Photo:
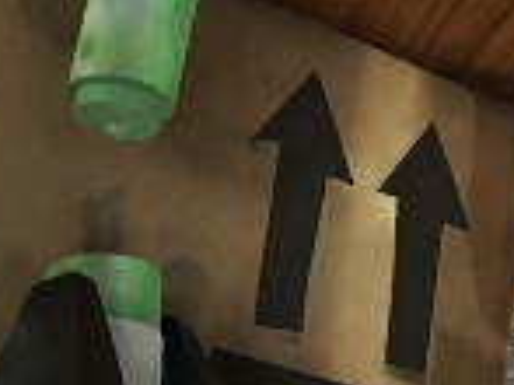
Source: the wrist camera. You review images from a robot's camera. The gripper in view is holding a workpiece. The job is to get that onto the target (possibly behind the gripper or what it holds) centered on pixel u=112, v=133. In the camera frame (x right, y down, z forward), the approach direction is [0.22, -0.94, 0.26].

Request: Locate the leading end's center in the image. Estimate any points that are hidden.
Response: (104, 275)
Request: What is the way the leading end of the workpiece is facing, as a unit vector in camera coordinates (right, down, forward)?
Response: [0.07, -0.92, 0.39]
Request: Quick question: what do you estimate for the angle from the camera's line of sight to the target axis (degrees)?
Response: 67.0
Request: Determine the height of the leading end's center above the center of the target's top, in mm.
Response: 23.8
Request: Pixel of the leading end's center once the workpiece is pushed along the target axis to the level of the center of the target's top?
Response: (132, 141)
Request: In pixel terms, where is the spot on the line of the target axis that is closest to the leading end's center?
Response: (82, 268)
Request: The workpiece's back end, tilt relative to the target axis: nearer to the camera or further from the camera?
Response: Nearer
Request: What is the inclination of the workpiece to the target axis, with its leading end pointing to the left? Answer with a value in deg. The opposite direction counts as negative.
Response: +8.2
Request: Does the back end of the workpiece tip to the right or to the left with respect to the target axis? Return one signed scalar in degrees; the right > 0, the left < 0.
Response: +8.2
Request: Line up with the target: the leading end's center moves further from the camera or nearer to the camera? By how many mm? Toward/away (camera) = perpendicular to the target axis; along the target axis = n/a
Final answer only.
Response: 1.5 mm nearer
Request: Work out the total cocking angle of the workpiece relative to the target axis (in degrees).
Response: 11.5
